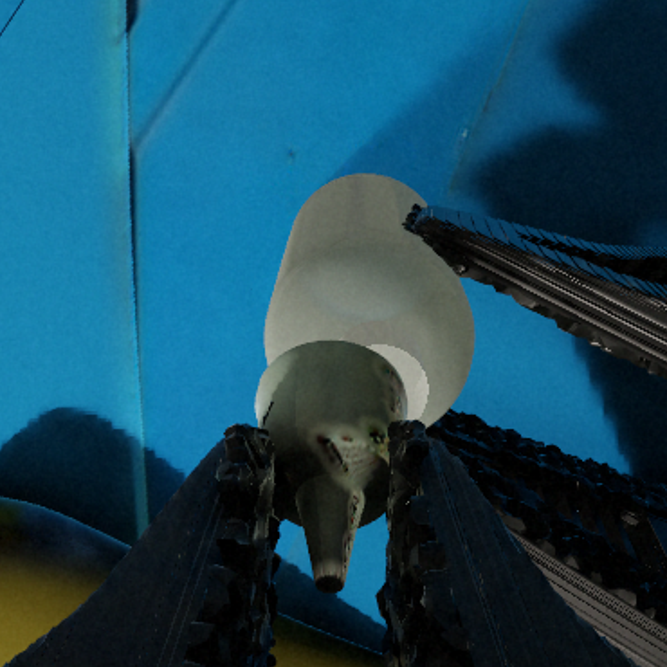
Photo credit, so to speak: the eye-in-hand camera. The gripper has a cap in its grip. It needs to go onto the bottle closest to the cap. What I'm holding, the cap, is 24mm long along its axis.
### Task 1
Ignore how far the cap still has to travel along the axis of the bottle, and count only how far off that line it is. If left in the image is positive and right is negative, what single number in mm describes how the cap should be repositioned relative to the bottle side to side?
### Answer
-4.9 mm

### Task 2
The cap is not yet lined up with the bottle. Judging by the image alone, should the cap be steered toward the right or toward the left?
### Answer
Toward the right

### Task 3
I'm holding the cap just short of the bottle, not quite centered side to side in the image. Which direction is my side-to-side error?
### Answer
Leftward.

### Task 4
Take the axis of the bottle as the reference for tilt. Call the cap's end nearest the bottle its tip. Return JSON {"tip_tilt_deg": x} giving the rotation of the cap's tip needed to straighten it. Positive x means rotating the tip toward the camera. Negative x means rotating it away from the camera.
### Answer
{"tip_tilt_deg": -20}

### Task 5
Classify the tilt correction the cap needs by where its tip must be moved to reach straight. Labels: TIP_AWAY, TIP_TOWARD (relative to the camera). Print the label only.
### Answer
TIP_AWAY

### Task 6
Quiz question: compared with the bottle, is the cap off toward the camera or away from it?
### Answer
Toward it

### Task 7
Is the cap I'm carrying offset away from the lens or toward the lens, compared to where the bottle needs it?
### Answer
It's offset toward the lens.

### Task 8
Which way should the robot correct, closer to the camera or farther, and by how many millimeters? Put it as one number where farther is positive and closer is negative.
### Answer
+3.2 mm
